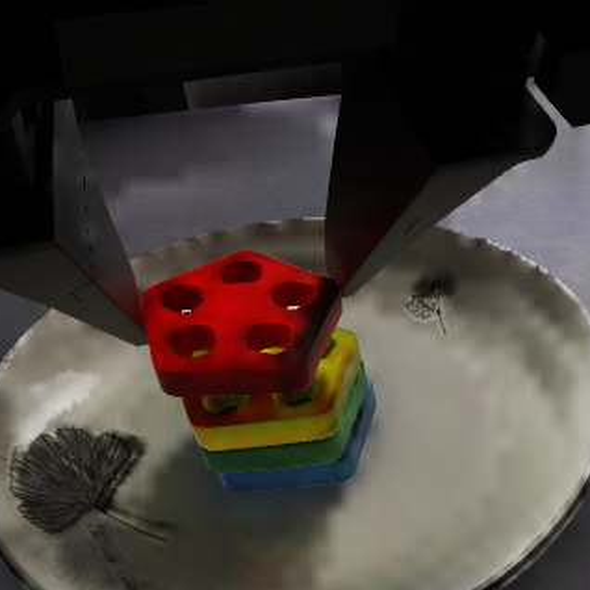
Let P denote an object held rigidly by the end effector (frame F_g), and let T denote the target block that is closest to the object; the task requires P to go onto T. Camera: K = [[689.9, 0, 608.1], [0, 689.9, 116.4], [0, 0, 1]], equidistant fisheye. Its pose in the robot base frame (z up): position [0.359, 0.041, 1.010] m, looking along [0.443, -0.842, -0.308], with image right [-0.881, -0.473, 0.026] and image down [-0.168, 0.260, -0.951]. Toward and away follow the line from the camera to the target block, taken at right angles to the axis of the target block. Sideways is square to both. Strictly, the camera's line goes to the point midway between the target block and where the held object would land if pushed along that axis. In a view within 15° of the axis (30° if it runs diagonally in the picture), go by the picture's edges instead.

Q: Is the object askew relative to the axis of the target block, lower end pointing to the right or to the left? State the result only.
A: Left
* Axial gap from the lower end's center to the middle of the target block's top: 11.9 mm
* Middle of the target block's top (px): (261, 363)

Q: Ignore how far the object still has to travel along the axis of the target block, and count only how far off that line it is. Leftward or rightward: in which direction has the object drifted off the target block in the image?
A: Leftward

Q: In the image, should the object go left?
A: No

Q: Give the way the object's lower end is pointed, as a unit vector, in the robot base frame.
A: [0.07, 0.01, -1.00]

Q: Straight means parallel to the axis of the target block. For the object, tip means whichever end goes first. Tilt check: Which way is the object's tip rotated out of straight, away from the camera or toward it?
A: The tip is rotated 4° away from the camera.

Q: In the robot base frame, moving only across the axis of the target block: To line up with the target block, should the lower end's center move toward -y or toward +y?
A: -y
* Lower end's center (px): (241, 333)

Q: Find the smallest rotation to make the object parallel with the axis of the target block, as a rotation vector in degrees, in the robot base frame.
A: [0, 4, 0]
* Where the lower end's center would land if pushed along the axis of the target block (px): (251, 370)

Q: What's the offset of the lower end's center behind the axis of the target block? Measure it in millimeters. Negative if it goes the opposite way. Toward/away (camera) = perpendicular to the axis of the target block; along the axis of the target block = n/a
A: -2.3

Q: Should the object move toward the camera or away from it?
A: away

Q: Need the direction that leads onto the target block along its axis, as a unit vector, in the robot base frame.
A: [0.00, 0.00, -1.00]
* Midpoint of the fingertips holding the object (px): (236, 311)
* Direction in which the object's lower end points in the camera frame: [-0.09, 0.94, 0.34]
